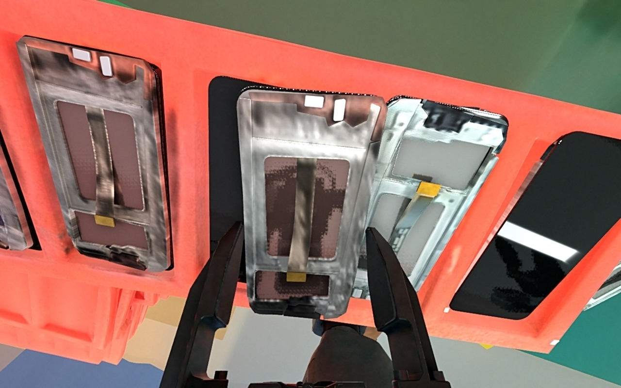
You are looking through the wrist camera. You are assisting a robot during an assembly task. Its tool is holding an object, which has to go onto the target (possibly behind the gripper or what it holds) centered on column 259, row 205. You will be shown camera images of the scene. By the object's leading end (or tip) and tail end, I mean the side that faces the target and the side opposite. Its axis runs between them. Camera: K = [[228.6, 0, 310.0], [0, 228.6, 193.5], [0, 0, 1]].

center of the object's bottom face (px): (304, 228)
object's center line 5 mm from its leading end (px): (304, 233)
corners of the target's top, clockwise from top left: (206, 71), (335, 97), (294, 291), (209, 277)
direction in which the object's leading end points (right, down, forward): [-0.03, -0.45, 0.89]
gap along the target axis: 23.5 mm
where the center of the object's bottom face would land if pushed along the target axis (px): (306, 210)
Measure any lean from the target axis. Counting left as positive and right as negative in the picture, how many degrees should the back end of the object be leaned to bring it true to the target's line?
4.5°
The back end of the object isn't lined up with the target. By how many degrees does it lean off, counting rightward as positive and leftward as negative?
+4.5°
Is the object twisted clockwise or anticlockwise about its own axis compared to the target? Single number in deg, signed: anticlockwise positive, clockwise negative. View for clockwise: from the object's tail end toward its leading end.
6.0
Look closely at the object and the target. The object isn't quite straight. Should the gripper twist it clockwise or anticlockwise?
clockwise
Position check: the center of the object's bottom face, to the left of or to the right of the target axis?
right
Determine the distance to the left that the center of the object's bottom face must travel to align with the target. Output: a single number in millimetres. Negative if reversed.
33.0
